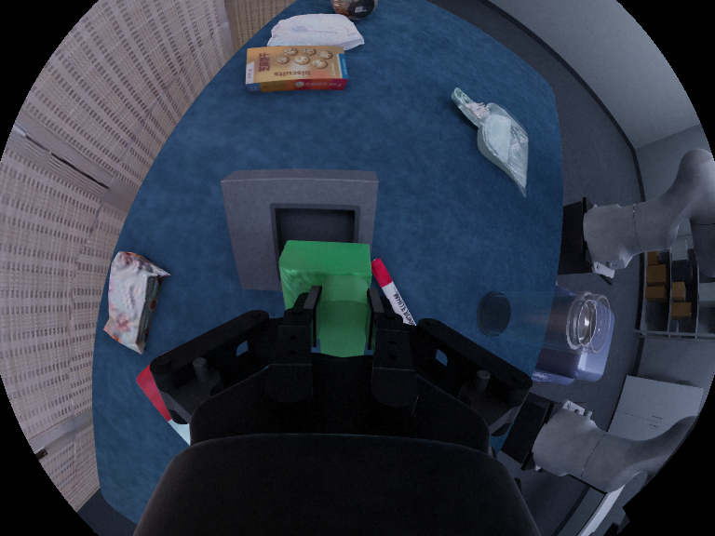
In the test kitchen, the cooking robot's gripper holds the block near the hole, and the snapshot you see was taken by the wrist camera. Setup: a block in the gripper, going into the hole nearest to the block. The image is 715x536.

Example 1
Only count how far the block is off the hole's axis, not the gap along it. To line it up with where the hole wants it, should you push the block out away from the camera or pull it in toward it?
Pull in
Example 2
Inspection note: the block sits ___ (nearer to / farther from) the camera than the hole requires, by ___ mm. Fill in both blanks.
Farther from, 12 mm
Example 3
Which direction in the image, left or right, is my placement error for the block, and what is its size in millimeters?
Right, 14 mm
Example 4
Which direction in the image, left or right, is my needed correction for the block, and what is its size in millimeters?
Left, 14 mm
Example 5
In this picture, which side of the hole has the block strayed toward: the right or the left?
It has strayed toward the right.
